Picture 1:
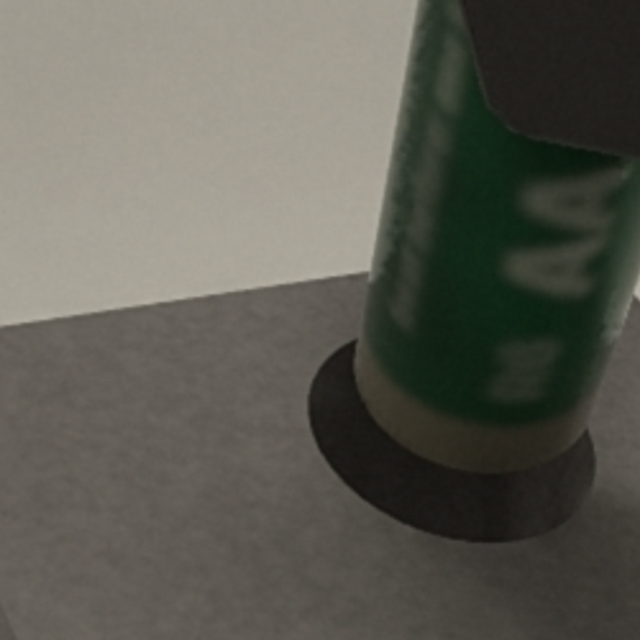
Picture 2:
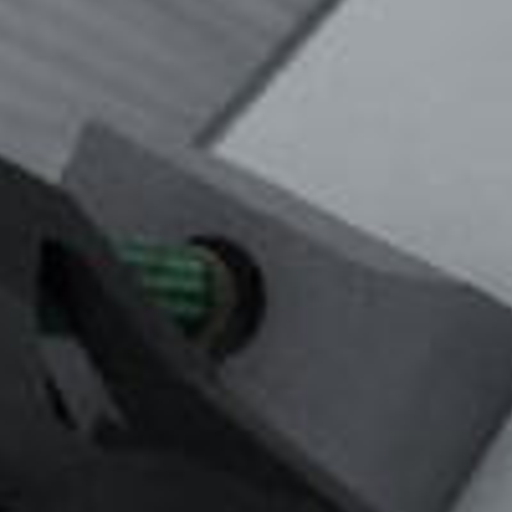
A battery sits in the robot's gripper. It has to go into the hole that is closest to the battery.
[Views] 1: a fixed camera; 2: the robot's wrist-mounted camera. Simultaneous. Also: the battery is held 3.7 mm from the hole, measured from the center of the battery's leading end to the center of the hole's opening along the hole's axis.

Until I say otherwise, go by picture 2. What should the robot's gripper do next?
Swing the battery's tail end 10.6° closer to the camera, pivoting on its leading end. Then slide it straight in.
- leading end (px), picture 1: [474, 383]
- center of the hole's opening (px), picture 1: [454, 428]
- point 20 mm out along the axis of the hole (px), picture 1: [558, 159]
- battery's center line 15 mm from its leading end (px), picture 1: [521, 198]
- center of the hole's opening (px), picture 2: [205, 299]
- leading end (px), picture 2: [194, 299]
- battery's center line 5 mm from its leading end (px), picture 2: [170, 296]
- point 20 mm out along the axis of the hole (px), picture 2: [133, 291]
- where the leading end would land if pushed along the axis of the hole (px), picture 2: [206, 300]
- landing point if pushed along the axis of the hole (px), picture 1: [456, 428]
